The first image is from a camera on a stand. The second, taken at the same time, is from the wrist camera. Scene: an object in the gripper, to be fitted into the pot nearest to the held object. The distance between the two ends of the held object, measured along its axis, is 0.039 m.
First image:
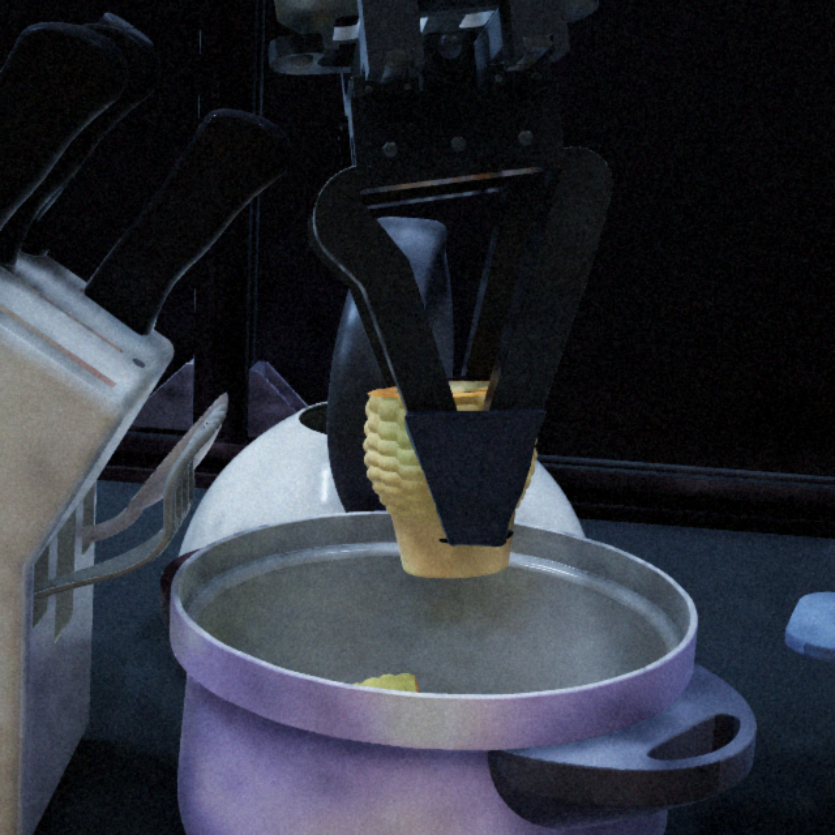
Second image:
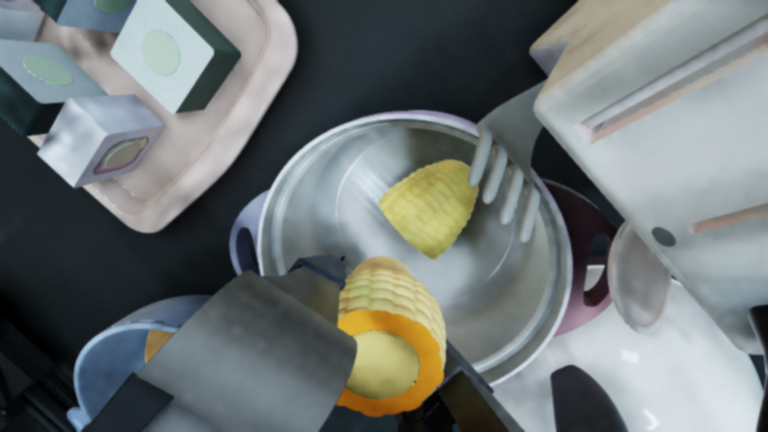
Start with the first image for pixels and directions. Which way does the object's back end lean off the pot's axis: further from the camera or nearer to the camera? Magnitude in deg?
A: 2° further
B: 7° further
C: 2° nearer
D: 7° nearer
B
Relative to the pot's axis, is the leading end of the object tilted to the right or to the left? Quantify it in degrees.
Right, 6°
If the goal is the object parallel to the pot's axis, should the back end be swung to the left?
No
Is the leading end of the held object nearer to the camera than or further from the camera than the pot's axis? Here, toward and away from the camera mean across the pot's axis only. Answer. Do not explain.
Nearer
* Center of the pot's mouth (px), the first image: (434, 595)
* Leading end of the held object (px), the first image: (456, 568)
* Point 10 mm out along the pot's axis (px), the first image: (436, 550)
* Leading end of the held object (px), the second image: (382, 284)
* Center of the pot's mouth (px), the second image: (402, 274)
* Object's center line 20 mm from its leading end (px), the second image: (380, 320)
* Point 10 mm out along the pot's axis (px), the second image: (398, 289)
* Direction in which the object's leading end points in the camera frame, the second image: [0.03, -0.37, 0.93]
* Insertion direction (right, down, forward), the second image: [0.19, -0.35, 0.92]
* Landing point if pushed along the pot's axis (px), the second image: (386, 273)
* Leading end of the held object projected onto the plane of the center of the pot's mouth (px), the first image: (454, 602)
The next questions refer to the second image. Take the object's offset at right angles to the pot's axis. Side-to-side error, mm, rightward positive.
-6 mm
